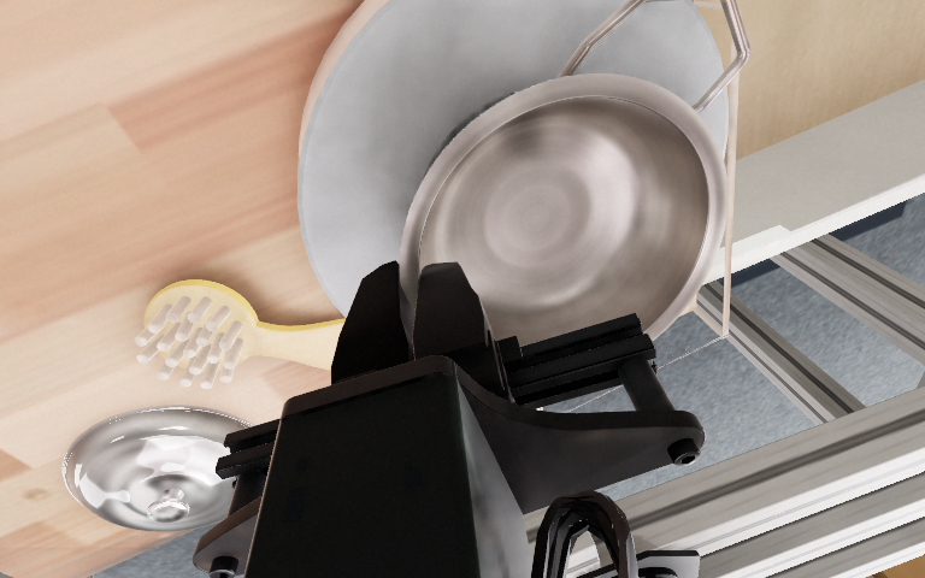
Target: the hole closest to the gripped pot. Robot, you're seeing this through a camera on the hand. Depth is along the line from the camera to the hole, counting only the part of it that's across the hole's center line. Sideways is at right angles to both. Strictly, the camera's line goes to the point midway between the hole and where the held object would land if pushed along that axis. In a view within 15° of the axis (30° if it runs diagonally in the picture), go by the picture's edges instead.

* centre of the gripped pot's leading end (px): (535, 218)
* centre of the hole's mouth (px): (529, 208)
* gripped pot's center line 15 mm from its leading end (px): (551, 237)
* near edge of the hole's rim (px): (458, 124)
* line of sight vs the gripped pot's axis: 31°
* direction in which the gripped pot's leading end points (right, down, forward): [-0.21, -0.51, 0.84]
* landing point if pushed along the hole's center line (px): (528, 210)
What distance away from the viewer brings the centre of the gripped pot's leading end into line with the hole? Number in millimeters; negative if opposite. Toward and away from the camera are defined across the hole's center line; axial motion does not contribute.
-0.4
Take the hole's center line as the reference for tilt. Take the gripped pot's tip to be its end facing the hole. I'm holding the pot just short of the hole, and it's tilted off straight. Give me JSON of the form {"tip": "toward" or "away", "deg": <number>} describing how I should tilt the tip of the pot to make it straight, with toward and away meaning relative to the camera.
{"tip": "toward", "deg": 5}
